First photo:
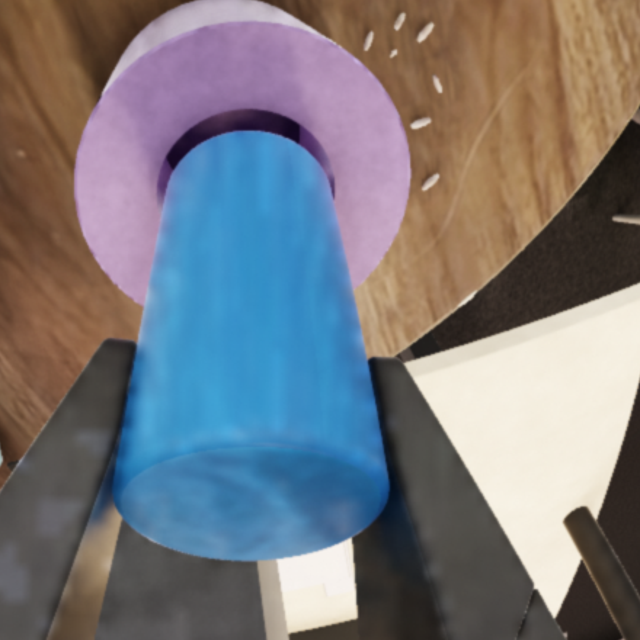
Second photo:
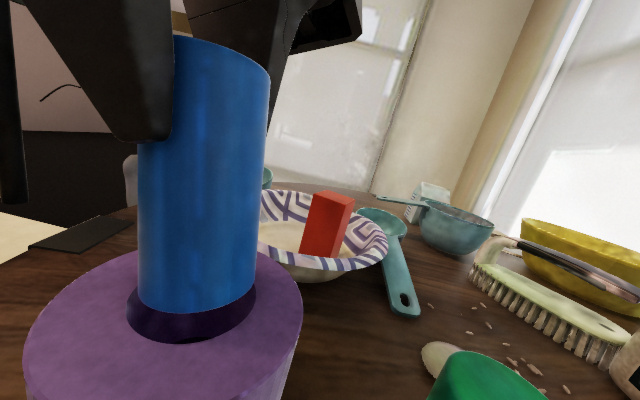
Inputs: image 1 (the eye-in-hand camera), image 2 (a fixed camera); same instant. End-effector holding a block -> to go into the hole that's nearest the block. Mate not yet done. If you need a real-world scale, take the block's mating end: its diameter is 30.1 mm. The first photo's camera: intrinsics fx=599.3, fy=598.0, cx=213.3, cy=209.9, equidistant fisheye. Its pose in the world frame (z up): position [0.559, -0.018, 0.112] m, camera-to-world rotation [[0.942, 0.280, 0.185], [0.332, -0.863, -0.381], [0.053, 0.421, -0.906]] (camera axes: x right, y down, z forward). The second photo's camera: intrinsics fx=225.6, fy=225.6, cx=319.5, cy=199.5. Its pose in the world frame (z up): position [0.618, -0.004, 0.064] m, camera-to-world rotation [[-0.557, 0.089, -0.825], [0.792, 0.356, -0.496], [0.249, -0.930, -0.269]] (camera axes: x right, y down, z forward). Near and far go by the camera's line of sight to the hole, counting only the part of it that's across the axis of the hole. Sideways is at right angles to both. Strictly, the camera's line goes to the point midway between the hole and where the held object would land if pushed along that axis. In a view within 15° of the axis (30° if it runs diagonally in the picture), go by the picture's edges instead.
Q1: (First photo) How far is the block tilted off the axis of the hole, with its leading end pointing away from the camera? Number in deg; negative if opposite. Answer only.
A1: -8.1

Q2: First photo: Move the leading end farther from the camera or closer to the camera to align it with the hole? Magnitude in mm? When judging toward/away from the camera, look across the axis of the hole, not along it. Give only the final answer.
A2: Farther, 0.5 mm

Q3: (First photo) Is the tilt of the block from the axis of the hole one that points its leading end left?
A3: No

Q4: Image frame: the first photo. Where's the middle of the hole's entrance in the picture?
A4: (247, 195)

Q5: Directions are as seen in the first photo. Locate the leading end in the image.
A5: (248, 201)

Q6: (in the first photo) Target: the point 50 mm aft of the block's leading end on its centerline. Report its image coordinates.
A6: (254, 439)

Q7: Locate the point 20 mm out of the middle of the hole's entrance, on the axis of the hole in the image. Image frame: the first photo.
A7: (260, 246)

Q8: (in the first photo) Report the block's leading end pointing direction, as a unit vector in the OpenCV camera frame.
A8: [0.03, -0.57, 0.82]

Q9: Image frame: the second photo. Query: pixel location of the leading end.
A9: (202, 282)

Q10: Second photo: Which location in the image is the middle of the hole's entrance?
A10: (199, 293)

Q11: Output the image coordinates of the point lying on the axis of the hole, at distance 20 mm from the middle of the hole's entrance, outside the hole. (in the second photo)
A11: (206, 234)

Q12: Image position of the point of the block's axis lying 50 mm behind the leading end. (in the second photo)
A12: (208, 106)

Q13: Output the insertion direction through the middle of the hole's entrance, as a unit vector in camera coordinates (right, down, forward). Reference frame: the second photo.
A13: [-0.25, 0.93, 0.27]

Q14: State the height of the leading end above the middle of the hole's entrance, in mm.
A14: 4.1 mm

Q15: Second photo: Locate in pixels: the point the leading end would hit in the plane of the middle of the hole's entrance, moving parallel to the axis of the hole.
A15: (200, 293)

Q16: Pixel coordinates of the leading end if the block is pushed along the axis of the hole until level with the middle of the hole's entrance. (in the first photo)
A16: (246, 192)
